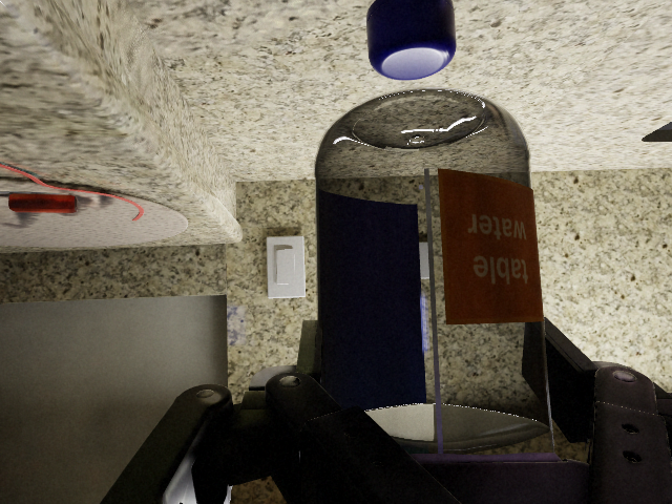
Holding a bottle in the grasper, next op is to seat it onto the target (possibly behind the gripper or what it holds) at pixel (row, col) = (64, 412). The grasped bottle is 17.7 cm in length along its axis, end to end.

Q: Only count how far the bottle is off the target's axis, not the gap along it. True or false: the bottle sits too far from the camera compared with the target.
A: False
